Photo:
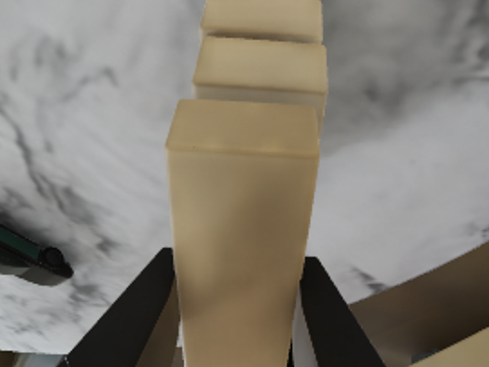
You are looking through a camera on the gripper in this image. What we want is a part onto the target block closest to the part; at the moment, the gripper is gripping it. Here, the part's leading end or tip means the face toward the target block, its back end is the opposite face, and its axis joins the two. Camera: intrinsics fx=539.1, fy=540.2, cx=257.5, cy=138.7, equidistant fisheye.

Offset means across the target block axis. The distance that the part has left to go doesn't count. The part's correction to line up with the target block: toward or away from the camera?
Away
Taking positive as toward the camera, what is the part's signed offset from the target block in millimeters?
+2.8 mm
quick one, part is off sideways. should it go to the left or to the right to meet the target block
to the right
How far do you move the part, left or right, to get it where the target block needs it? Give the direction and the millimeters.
1.9 mm right
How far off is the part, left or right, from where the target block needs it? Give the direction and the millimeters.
1.9 mm left
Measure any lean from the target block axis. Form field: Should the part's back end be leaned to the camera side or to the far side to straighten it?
The back end should be leaned 11° to the far side.
